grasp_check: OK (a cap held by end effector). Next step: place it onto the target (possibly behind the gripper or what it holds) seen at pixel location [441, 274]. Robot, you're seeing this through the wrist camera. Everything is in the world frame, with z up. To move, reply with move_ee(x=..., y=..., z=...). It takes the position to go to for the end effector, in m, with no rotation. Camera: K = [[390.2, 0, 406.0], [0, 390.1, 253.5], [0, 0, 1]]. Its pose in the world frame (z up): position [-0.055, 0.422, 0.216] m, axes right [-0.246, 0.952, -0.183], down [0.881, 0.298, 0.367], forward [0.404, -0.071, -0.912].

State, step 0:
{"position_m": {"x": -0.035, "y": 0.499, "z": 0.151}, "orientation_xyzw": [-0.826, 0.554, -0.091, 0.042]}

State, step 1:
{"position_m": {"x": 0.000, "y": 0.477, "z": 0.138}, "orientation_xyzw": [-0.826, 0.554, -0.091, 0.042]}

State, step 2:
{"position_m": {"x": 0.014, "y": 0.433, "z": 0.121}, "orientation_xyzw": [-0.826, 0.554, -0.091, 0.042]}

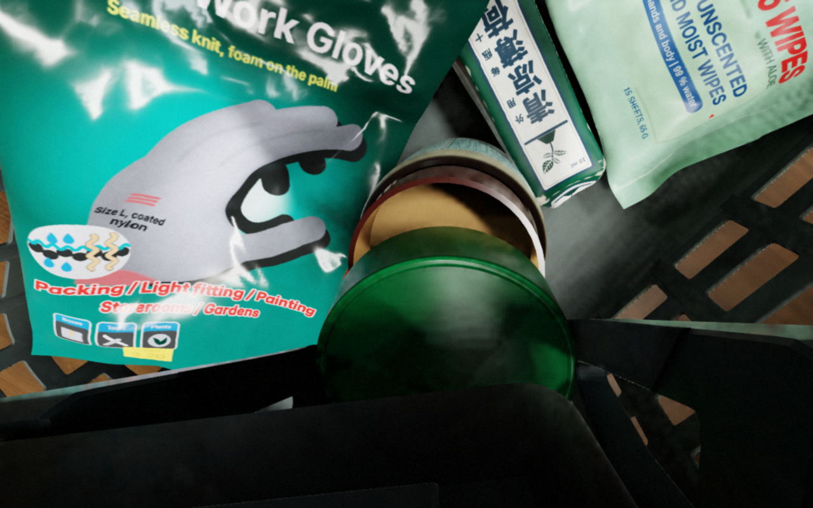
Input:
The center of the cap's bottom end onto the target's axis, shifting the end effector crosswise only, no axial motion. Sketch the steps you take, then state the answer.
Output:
Now at {"x": 0.014, "y": 0.433, "z": 0.121}
Move by {"x": -0.015, "y": -0.005, "z": 0.000}
x: 0.014 - 0.015 = -0.001
y: 0.433 - 0.005 = 0.428
z: 0.121 + 0.000 = 0.121
Final answer: move_ee(x=-0.001, y=0.428, z=0.121)

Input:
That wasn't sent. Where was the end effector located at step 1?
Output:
{"x": 0.000, "y": 0.477, "z": 0.138}

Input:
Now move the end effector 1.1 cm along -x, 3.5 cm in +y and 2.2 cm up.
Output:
move_ee(x=0.003, y=0.468, z=0.143)
